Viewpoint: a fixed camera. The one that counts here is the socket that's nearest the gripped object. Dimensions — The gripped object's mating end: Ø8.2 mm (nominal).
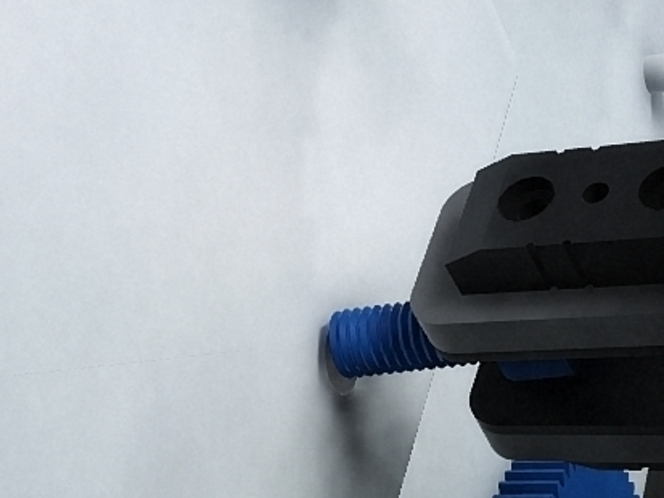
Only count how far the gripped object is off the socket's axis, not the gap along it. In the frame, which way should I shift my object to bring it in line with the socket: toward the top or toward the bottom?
bottom
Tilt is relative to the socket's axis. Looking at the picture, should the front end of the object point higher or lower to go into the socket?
higher
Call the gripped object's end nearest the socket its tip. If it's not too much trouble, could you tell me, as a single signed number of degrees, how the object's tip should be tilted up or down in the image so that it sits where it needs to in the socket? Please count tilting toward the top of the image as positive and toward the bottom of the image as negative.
+3°
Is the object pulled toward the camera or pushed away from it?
pulled
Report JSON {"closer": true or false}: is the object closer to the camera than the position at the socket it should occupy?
{"closer": true}
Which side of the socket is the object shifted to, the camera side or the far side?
The camera side, 4 mm.
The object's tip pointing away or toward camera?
toward
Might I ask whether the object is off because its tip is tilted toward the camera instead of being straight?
Yes
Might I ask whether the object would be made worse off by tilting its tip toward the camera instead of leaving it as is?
Yes
